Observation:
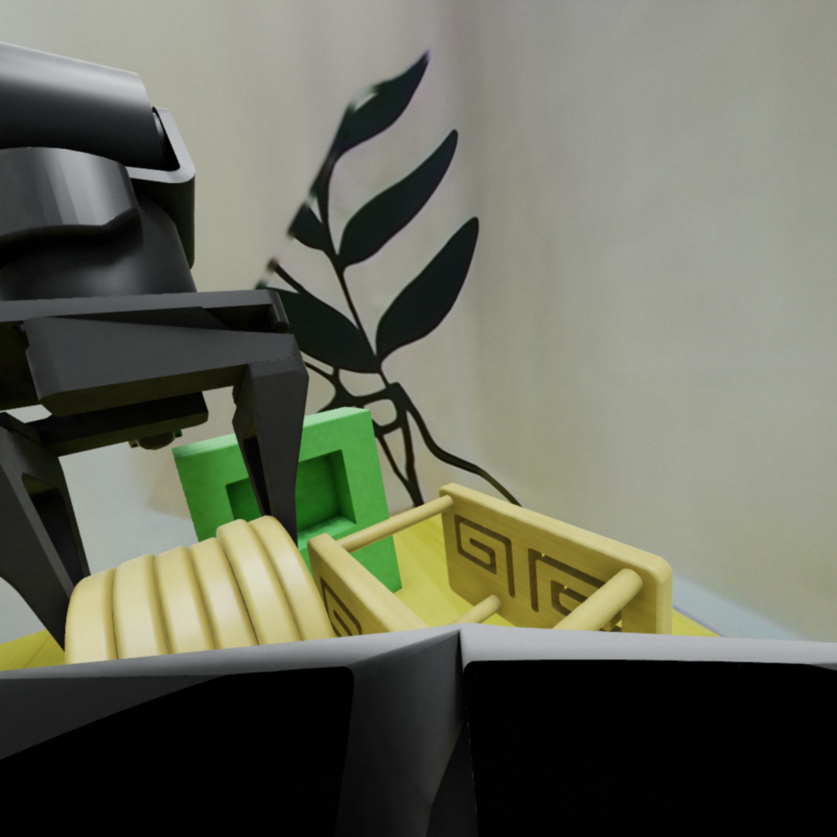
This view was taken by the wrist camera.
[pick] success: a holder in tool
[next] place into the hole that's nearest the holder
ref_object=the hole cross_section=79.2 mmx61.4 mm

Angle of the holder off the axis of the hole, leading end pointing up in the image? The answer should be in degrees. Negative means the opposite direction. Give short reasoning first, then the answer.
Leading end at (394, 563)
50 mm back along its center line: (463, 617)
If it were straight, that would be at (464, 614)
The difference has a component of 2.8 px down in the image
At about 2.52 px/mm, that's 2.8 / 2.52 = 1.1 mm
Its rear end leans asin(1.1 / 50) = 1° that way, so its leading end points up in the image
=> 1
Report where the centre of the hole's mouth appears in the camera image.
(297, 507)
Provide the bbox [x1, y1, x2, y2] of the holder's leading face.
[304, 482, 460, 660]
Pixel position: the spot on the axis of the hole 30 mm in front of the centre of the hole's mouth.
(313, 519)
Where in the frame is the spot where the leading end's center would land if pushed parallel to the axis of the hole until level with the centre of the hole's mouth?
(316, 506)
